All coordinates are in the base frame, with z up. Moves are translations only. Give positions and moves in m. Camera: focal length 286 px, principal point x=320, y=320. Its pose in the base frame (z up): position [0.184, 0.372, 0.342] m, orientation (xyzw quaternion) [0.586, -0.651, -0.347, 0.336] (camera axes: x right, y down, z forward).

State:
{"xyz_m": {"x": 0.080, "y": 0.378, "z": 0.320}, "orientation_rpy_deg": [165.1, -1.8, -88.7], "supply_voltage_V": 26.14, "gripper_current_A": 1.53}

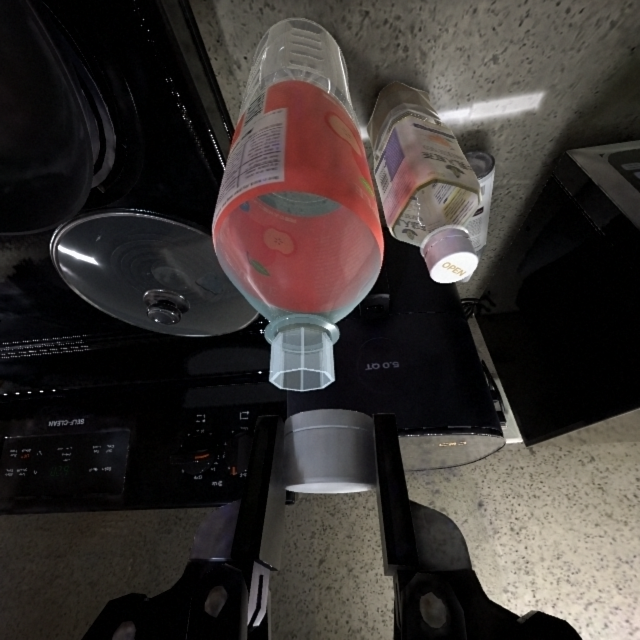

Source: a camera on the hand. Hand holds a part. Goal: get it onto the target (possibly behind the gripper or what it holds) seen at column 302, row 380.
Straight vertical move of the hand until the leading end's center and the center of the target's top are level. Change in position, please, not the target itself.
{"x": 0.000, "y": 0.000, "z": -0.017}
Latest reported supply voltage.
26.14 V
